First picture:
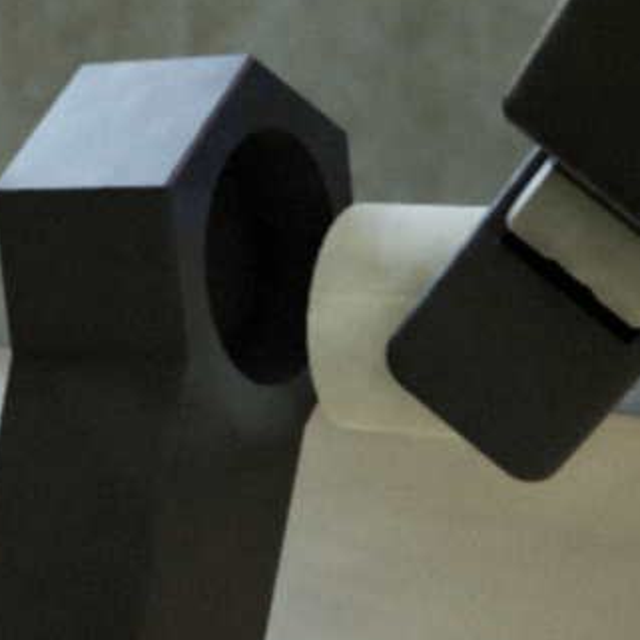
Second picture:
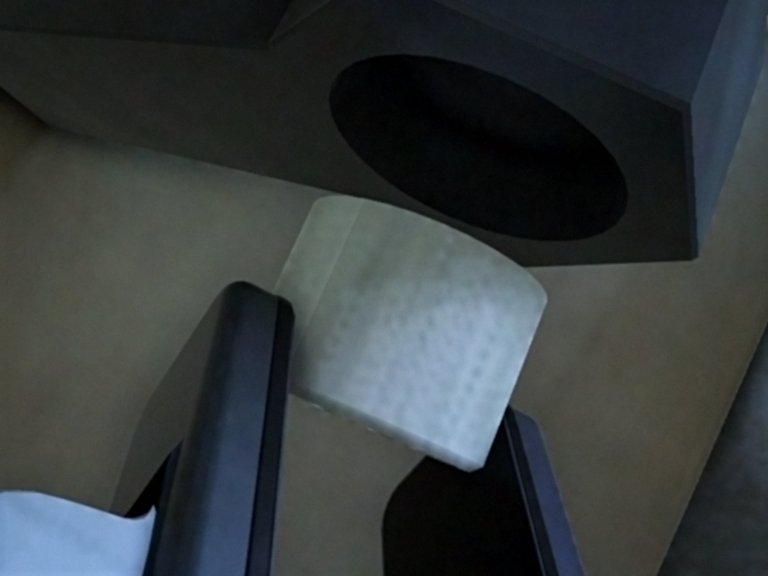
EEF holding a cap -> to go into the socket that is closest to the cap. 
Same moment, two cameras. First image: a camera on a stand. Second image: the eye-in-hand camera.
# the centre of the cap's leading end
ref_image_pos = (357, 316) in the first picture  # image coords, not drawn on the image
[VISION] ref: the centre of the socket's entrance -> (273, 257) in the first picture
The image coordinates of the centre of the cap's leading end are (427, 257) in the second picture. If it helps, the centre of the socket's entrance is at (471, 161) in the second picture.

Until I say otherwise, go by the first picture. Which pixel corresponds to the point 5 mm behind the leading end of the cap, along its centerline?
(397, 318)
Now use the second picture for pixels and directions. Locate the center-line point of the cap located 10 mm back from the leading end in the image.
(389, 345)
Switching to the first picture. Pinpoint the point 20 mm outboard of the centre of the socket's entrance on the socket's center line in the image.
(433, 257)
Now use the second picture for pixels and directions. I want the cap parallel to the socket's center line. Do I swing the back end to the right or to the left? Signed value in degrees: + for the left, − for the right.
+1
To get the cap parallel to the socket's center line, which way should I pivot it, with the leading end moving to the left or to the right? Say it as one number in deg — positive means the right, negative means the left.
+1
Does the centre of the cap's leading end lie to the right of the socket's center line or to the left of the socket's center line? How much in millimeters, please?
left, 0.1 mm
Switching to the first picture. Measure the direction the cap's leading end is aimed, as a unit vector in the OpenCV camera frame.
[-0.84, -0.06, 0.54]
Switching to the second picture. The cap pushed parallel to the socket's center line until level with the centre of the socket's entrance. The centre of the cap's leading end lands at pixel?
(454, 196)
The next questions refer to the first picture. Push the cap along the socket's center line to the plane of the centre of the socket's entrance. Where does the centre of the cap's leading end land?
(300, 315)
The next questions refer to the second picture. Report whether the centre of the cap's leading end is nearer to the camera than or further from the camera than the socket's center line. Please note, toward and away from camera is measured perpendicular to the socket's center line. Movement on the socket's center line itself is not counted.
further
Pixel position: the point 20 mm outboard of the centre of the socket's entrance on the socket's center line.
(386, 350)
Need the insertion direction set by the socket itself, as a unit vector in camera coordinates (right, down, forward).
[0.40, -0.88, 0.26]
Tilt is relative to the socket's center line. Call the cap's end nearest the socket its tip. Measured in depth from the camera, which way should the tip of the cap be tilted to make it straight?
Away from the camera
